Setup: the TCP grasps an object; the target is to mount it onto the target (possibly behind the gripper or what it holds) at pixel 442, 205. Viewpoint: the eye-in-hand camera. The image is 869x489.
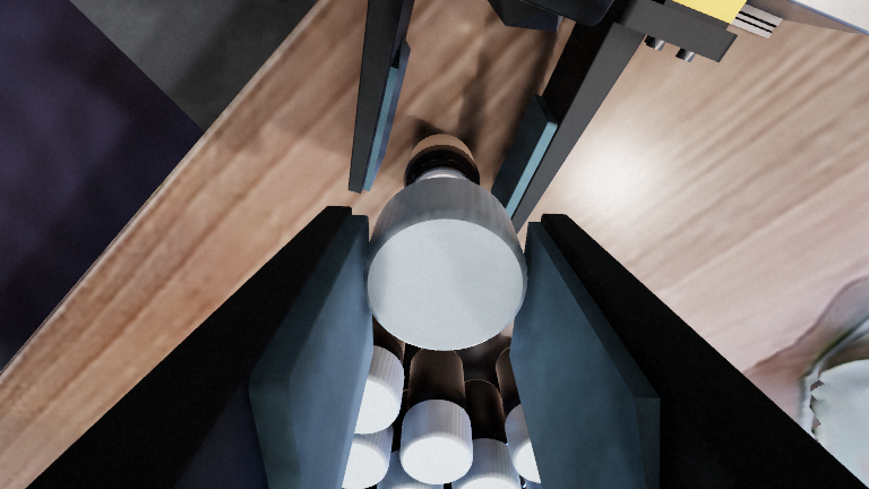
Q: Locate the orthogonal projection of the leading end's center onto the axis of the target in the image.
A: [444, 253]
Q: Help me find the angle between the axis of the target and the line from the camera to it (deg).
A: 18°
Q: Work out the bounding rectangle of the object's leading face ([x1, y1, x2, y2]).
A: [373, 176, 513, 301]
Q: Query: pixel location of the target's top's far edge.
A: [443, 234]
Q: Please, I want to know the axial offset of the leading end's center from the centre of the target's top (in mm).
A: 31 mm
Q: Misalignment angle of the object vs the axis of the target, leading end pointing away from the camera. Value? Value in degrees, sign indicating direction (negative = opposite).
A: -4
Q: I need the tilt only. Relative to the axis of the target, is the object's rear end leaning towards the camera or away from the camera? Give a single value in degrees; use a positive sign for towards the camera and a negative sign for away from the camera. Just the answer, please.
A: -4
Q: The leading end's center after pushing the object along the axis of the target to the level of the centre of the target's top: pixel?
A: [441, 197]
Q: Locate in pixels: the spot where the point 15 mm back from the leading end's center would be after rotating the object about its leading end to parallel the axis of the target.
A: [444, 281]
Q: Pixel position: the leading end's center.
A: [443, 244]
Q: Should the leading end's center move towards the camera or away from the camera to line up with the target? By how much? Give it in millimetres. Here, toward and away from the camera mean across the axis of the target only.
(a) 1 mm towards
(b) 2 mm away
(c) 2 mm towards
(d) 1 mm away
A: b
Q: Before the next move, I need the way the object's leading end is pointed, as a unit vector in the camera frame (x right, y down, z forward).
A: [0.01, -0.46, 0.89]
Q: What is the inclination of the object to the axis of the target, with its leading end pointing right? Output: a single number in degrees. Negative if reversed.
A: 0
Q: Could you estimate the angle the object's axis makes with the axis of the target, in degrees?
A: 4°
